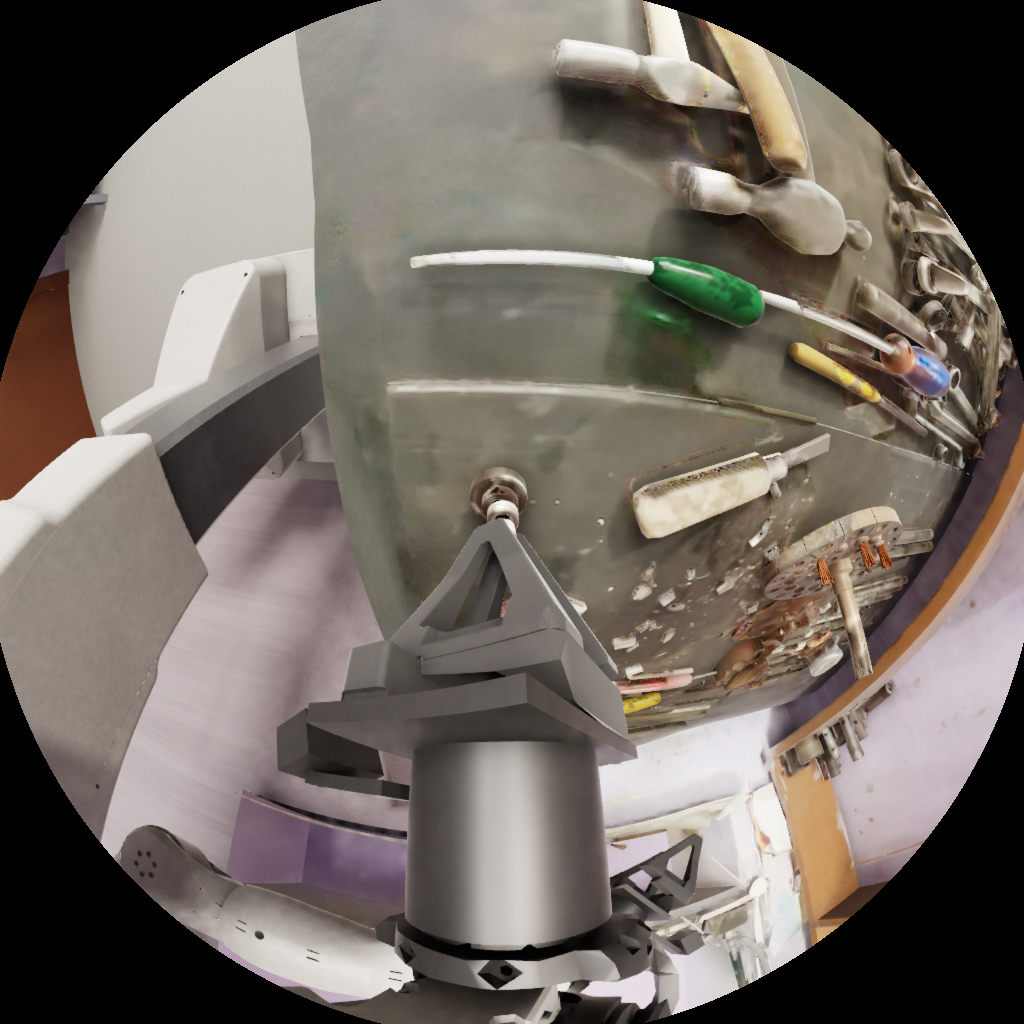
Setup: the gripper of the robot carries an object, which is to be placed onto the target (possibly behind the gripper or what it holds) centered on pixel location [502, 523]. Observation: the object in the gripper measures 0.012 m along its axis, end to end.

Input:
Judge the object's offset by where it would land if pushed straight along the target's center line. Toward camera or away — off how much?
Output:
2.9 mm toward the camera.

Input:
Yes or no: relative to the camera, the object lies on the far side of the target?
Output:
No
